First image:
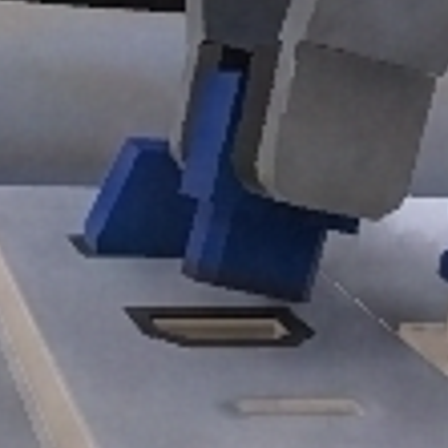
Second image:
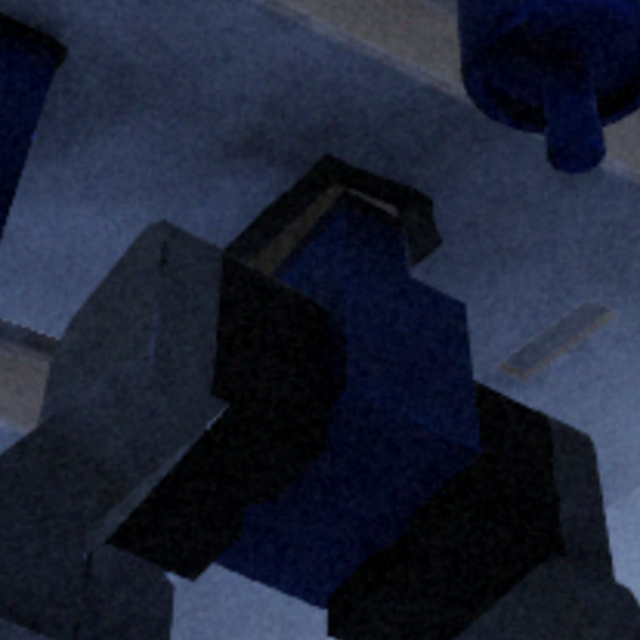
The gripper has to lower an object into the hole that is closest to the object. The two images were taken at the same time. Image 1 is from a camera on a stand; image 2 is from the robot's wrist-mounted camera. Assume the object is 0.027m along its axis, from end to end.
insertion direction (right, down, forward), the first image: [-0.09, 0.93, 0.35]
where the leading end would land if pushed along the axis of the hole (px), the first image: (243, 321)
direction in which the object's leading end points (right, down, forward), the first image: [-0.23, 0.96, 0.17]
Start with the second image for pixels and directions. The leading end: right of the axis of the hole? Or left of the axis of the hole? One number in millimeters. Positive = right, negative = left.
0.5
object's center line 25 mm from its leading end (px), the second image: (331, 487)
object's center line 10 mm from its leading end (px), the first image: (265, 216)
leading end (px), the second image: (329, 271)
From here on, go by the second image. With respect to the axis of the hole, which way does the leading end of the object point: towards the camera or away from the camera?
away
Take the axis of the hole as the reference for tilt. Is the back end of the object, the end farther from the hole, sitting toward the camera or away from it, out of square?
Toward the camera
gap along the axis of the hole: 4.4 mm
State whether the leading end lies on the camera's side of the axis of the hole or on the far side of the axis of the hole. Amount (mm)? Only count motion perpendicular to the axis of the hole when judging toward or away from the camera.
camera's side, 3.5 mm
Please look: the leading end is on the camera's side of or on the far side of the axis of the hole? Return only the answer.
camera's side
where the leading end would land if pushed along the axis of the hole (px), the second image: (328, 230)
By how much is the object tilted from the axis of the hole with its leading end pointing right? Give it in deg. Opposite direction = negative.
0
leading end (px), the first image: (246, 290)
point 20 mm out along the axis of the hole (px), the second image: (325, 448)
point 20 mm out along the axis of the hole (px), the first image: (241, 177)
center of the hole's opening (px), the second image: (323, 254)
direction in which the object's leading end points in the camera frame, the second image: [-0.07, -0.61, 0.79]
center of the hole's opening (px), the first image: (224, 325)
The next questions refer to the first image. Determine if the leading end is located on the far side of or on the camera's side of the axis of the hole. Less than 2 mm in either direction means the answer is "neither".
far side
